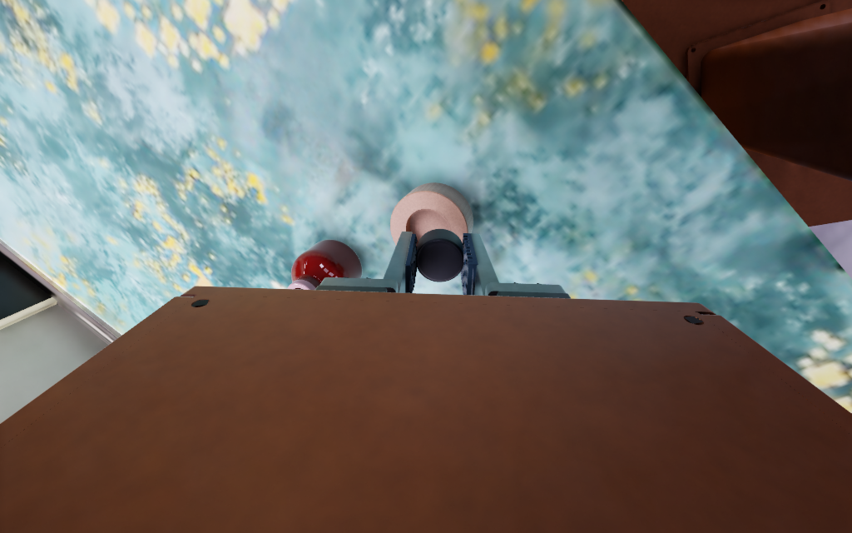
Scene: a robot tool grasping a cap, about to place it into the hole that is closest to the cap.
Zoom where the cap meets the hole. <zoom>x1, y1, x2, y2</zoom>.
<zoom>400, 180, 550, 330</zoom>
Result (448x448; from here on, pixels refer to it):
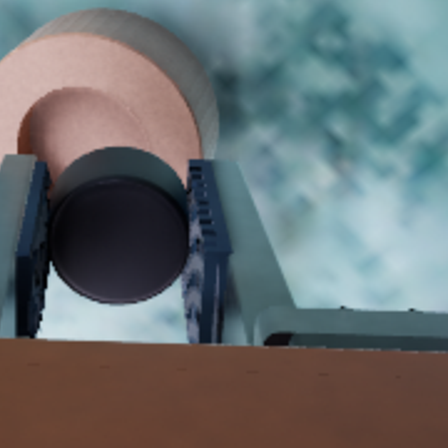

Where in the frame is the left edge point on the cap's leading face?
(48, 209)

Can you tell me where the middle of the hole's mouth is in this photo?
(82, 153)

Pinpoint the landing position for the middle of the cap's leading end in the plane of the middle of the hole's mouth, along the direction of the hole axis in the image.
(150, 156)

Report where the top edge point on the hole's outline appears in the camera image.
(82, 86)

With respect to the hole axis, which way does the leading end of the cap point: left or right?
Left

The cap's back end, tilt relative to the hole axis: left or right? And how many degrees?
14 degrees right

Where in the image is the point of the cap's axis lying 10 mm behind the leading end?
(118, 235)

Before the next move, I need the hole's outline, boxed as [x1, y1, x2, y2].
[17, 86, 150, 216]

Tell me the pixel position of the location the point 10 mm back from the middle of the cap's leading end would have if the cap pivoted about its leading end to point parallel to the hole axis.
(105, 233)

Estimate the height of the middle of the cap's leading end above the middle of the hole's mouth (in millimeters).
27.7

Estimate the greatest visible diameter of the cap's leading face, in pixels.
141

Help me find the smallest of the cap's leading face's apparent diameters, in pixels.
126

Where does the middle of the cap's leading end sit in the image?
(118, 210)

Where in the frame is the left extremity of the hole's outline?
(16, 146)

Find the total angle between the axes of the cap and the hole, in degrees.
14
